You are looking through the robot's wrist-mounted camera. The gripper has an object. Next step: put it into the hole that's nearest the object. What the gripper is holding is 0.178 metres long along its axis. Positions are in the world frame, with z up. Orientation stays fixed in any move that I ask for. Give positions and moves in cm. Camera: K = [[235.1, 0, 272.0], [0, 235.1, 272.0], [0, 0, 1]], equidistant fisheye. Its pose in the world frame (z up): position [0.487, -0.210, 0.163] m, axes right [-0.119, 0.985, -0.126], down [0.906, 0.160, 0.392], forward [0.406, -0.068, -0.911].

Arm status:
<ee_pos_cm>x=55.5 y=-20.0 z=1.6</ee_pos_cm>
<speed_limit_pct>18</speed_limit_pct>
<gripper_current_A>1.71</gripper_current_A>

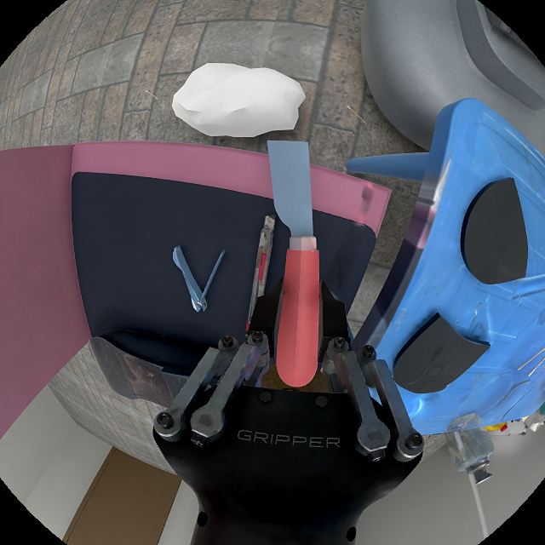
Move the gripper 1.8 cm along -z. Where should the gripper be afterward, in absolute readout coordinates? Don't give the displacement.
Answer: x=55.5 y=-20.0 z=-0.2
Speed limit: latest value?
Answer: 18%
